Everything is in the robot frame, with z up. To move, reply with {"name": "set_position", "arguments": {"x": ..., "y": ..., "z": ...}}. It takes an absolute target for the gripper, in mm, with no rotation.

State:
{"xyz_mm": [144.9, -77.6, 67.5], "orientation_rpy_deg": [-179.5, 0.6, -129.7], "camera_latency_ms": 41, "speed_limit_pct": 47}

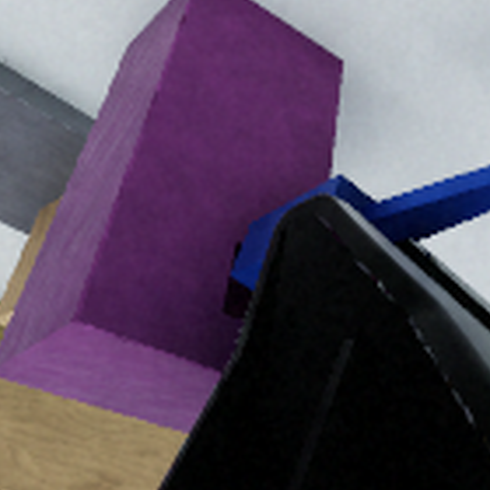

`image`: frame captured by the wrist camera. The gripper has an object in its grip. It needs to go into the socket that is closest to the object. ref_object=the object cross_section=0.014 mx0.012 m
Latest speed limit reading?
47%
